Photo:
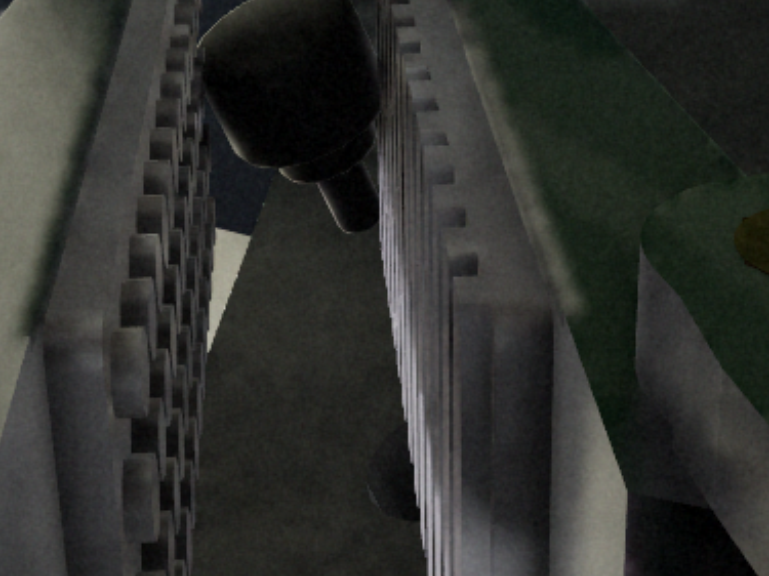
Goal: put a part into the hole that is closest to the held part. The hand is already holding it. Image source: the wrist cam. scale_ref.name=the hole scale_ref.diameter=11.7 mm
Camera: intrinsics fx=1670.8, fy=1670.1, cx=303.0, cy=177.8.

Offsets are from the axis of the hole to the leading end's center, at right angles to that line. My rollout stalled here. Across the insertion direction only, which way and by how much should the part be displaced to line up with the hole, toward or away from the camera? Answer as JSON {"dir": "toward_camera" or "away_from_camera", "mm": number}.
{"dir": "away_from_camera", "mm": 3}
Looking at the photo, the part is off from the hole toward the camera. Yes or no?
Yes
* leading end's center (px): (363, 219)
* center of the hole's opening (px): (438, 461)
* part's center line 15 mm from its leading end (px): (275, 42)
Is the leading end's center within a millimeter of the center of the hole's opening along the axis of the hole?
no
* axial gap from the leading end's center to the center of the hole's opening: 25 mm
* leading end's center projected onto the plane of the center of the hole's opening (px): (483, 468)
